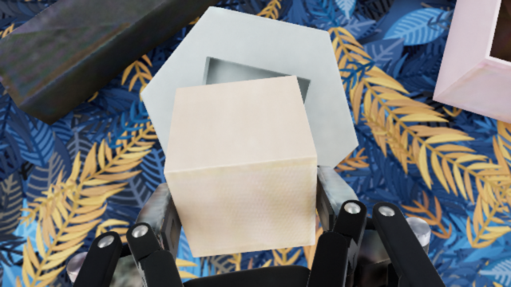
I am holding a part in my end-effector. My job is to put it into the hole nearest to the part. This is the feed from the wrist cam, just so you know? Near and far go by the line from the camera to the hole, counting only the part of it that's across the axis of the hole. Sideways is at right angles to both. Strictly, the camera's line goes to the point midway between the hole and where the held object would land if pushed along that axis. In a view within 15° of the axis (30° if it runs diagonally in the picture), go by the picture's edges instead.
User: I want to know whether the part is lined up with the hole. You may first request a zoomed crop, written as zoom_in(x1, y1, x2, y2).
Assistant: zoom_in(160, 20, 390, 250)
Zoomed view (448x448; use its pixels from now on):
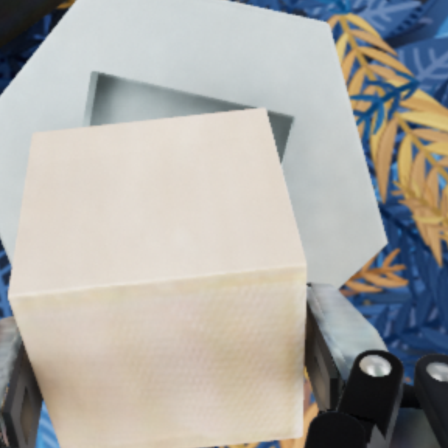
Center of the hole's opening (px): [171, 193]
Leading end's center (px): [161, 209]
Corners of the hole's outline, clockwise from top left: [91, 70], [295, 116], [246, 307], [59, 263]
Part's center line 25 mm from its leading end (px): [165, 272]
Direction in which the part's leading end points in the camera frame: [-0.06, -0.66, 0.74]
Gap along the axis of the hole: 19.8 mm
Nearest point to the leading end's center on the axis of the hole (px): [162, 210]
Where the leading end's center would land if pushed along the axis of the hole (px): [171, 192]
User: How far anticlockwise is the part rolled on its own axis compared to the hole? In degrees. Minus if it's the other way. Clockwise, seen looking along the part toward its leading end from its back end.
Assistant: 16
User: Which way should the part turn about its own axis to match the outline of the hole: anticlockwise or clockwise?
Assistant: Clockwise
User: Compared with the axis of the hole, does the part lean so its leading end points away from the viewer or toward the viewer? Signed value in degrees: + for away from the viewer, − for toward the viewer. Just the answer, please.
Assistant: -17
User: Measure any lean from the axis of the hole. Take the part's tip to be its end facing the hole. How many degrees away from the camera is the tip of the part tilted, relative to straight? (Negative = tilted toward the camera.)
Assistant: -17°
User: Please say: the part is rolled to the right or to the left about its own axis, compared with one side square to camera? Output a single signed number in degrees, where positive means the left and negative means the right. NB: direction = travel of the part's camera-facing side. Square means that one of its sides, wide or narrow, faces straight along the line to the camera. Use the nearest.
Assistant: 3
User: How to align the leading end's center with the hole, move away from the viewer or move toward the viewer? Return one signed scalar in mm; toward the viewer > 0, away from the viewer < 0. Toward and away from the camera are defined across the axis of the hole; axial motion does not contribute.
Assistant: 0.0
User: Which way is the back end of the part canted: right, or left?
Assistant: It's canted right.
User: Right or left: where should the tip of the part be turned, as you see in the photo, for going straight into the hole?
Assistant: right
